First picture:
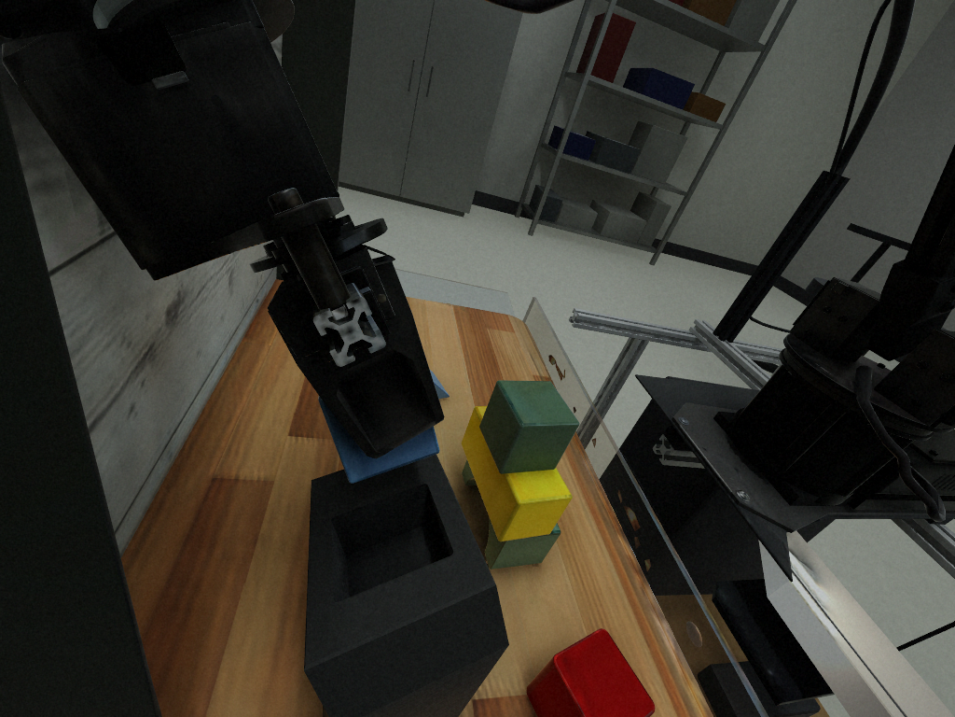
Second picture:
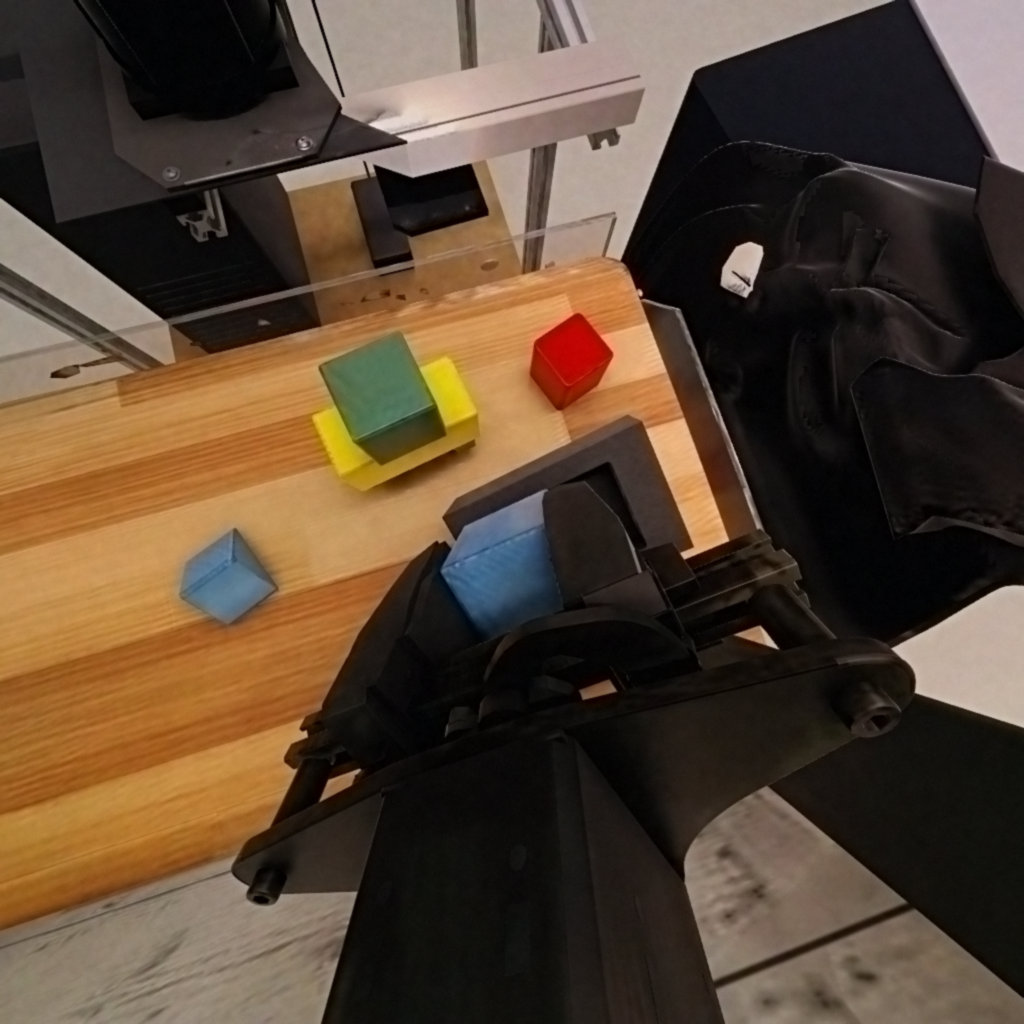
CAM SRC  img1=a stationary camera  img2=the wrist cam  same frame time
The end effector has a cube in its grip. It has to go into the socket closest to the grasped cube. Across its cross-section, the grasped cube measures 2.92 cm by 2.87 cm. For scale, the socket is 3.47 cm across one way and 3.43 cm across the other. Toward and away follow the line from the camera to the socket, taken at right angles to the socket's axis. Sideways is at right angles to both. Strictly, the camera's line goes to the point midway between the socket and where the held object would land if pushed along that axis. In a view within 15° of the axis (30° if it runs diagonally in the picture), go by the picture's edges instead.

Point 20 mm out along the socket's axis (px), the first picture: (370, 484)
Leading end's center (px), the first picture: (390, 446)
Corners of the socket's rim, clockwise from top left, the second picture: (517, 503), (610, 460), (648, 546), (559, 583)

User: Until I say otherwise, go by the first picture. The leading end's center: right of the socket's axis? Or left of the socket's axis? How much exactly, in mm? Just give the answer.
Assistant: Right, 9.3 mm
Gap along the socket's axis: 19.2 mm

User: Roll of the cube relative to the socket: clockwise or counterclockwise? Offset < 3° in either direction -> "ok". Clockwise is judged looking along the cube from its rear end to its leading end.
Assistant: ok
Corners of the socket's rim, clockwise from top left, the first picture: (331, 517), (427, 482), (454, 554), (333, 604)

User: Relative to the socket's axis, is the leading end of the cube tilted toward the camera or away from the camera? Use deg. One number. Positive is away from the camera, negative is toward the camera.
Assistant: -1

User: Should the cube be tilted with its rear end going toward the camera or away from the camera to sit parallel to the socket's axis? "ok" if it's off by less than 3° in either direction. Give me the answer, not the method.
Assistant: ok
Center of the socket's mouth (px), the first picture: (387, 534)
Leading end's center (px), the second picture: (525, 546)
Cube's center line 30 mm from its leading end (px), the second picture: (517, 596)
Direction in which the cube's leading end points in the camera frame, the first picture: [0.18, 0.91, 0.38]

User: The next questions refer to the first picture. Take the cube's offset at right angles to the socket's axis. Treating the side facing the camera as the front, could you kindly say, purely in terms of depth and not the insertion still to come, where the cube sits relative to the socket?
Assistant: Behind it

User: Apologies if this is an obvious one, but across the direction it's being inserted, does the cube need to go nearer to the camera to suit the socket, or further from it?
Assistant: nearer
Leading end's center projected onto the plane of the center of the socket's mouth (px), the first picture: (404, 490)
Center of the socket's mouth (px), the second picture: (583, 525)
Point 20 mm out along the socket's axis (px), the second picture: (588, 547)
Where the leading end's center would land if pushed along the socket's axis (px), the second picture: (527, 525)

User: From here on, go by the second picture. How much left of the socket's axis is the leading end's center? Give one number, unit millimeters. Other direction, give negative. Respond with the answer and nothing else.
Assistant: 19.5

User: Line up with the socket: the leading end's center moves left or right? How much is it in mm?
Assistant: Right, 19.5 mm
